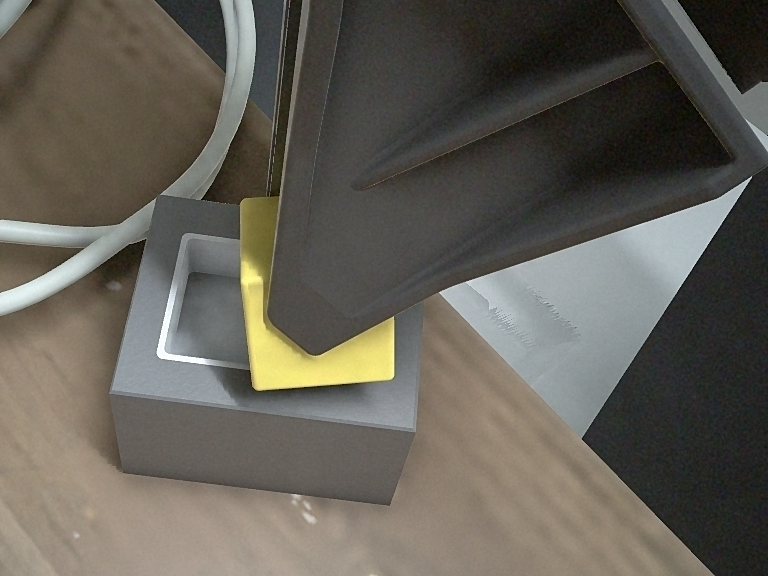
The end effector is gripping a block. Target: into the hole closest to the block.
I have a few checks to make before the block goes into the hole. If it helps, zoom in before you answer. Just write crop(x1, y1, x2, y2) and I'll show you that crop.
crop(70, 100, 540, 570)
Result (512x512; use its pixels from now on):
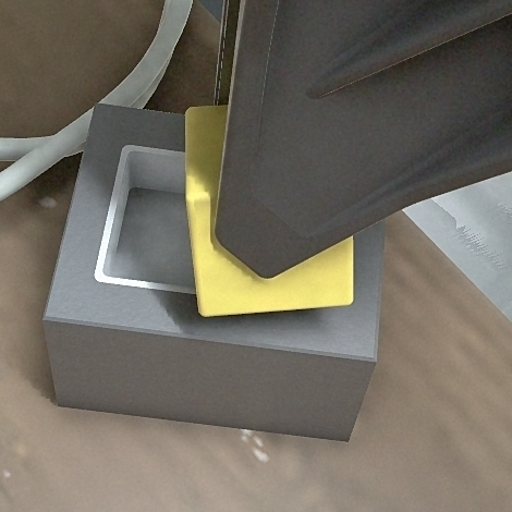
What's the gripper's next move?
Tilt the block's top 8° right and 19° to the near side, pivoting on its bottom. Twist it 9° clockwise, as seen from its top. Shift the block 14.8 mm left and 11.7 mm to the far side. Then guide it straight in.
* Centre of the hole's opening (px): [190, 220]
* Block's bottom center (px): [272, 263]
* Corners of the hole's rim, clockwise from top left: [128, 149], [273, 169], [256, 296], [101, 275]
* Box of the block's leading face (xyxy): [197, 212, 354, 320]
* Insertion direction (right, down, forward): [-0.13, 0.54, 0.83]
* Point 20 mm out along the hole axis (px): [193, 156]
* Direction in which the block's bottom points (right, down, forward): [0.01, 0.79, 0.62]
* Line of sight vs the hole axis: 32°
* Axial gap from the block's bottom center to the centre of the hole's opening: 7.6 mm
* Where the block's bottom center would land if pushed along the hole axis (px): [269, 285]
